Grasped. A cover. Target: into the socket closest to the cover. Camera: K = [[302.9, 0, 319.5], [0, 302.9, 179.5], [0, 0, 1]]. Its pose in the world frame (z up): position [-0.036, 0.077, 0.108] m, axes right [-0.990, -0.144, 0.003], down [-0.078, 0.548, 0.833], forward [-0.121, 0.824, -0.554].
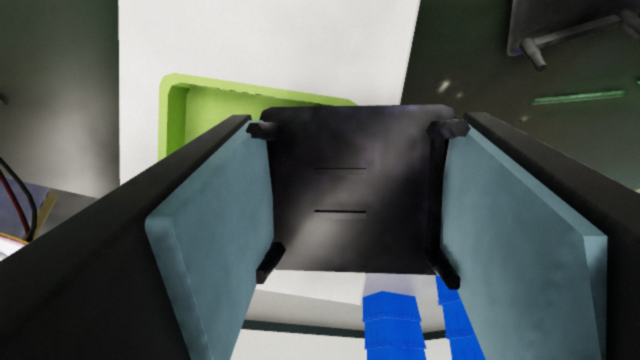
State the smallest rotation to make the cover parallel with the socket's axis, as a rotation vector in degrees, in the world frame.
[-4, -3, -2]
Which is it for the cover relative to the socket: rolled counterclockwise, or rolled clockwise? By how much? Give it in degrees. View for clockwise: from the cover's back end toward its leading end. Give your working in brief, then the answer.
Across its leading end, its midline runs from (263, 189) to (448, 190)
Matched to the socket, that would run from (264, 175) to (446, 205)
So it's rolled about 9° counterclockwise
Answer: Counterclockwise, 9°
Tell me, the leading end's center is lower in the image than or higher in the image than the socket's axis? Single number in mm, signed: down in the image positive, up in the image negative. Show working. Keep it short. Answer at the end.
Leading end at (353, 190), socket at (252, 175)
Gap along the axis ≈ 10.7 mm
Pushed straight in, it lands at (350, 180)
Its miss has a component of 4.2 px down in the image
Scale that way ≈ 3.52 px/mm
Offset = 4.2 / 3.52 = 1.2 mm
Answer: +1.2
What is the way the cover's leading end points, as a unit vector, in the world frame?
[-0.21, 0.72, -0.66]
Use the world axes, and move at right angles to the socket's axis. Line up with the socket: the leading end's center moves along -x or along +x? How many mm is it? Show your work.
Move right ≈ -27.3 mm, along [-0.98, -0.17, 0.03]
Move down in the image ≈ -1.2 mm, along [-0.10, 0.72, 0.69]
x: -27.3 × -0.98 + -1.2 × -0.1 = 26.9 mm
Answer: +x, 26.9 mm
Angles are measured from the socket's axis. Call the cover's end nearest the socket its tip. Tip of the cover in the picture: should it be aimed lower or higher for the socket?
higher
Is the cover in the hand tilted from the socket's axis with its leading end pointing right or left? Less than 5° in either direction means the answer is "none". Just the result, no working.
none
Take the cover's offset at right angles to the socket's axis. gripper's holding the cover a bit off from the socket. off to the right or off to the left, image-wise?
to the right
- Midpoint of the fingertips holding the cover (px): (352, 180)
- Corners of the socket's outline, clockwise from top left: (168, 80), (352, 107), (327, 260), (163, 235)
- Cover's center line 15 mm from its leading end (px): (353, 203)
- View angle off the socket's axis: 19°
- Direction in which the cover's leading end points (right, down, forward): [0.10, -0.14, 0.99]
